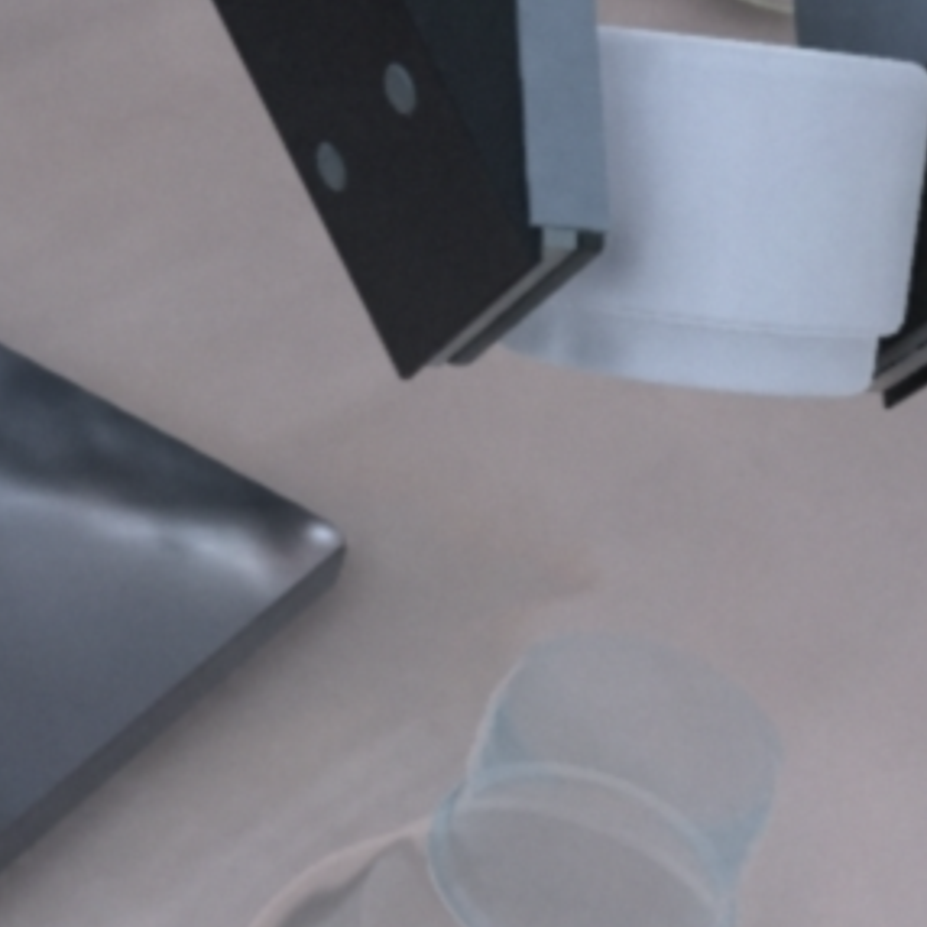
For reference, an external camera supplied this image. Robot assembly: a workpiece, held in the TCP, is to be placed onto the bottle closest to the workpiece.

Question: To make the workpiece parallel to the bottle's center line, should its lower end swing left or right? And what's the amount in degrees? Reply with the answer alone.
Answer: 14 degrees left
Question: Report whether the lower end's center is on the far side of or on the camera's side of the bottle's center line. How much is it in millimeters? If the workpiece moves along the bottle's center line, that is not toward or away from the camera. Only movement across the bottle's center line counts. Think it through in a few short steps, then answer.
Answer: Lower end at [682, 364], bottle at [637, 742]
Gap along the axis ≈ 40.3 mm
Pushed straight on, it lands at [533, 748]
Its miss has a component of 43.7 px towards the camera
Scale that way ≈ 6.99 px/mm
Offset = 43.7 / 6.99 = 6.3 mm
Answer: 6.3 mm to the camera's side
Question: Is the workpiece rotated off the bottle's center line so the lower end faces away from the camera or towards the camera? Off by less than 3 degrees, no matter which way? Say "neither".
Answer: towards
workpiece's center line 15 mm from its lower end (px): [710, 169]
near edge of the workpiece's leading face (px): [650, 382]
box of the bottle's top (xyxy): [490, 643, 782, 848]
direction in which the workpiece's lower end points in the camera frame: [-0.11, 0.96, 0.25]
